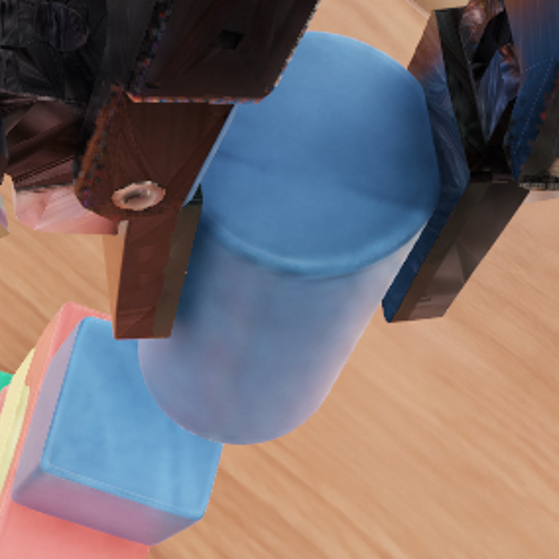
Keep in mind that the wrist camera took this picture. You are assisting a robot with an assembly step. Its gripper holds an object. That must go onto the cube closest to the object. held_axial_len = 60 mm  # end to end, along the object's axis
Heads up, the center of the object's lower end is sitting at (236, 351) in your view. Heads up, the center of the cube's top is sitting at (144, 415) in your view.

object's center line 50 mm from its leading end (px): (294, 194)
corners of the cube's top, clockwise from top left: (84, 309), (245, 363), (206, 523), (38, 468)
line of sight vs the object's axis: 23 deg
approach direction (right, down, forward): [-0.18, 0.26, 0.95]
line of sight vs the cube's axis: 22 deg
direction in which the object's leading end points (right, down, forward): [0.03, 0.33, 0.94]
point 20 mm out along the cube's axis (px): (180, 383)
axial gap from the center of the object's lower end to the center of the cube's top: 27.2 mm
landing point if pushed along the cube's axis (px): (181, 397)
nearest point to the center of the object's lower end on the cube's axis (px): (195, 370)
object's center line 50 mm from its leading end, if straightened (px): (386, 226)
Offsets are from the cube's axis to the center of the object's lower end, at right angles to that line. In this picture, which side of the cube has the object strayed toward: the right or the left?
It has strayed toward the right.
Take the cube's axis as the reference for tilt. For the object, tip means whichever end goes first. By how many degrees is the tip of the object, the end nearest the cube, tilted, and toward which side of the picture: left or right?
12° to the right
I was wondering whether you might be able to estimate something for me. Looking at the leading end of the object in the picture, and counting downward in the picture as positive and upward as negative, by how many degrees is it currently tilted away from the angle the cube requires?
+4°
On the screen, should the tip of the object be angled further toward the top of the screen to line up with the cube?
Yes
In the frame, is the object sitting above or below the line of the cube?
Above
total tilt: 13 deg
